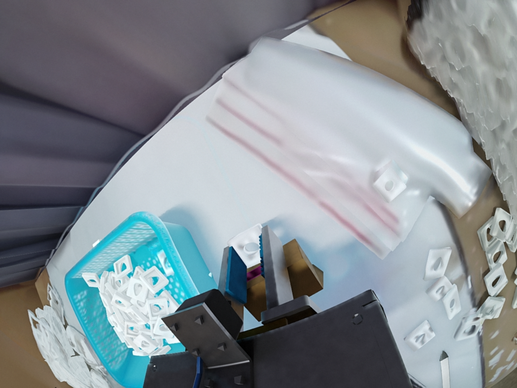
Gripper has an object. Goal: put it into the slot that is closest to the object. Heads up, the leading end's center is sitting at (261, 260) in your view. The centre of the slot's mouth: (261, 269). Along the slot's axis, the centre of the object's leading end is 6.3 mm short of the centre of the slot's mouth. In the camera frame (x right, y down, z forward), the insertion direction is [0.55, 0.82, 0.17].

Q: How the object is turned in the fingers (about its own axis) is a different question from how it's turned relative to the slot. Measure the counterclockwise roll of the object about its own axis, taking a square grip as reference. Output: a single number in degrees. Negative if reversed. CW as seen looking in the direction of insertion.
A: -5
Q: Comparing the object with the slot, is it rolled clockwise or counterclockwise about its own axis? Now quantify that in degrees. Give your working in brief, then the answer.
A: Across its leading end, its midline runs from (247, 266) to (276, 254)
Matched to the slot, that would run from (247, 268) to (276, 252)
So it's rolled about 14° clockwise
=> Clockwise, 14°
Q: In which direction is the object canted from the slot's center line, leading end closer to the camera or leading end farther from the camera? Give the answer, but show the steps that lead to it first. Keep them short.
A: If it were straight, the object would be seen about 66° from end-on
It's seen about 70° from end-on
Its back end leans 70 - 66 = 4° farther from the camera, so its leading end points closer to the camera
=> Closer
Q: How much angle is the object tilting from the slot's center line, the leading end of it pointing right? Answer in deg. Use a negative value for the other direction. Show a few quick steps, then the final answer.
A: Leading end at (261, 260)
20 mm back along its center line: (248, 242)
If it were straight, that would be at (248, 242)
The difference has a component of 0.6 px right
At about 1.21 px/mm, that's 0.6 / 1.21 = 0.5 mm
Its back end leans asin(0.5 / 20) = 1° that way, so its leading end points left
=> -1
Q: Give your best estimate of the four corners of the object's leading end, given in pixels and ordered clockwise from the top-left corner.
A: (248, 264), (277, 251), (275, 256), (246, 269)
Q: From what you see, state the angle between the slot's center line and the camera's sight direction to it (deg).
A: 64°
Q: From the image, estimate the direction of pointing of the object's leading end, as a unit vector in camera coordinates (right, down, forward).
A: [0.54, 0.84, 0.10]
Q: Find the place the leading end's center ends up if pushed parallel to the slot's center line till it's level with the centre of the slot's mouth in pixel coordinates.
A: (265, 266)
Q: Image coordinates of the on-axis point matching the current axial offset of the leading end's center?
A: (257, 264)
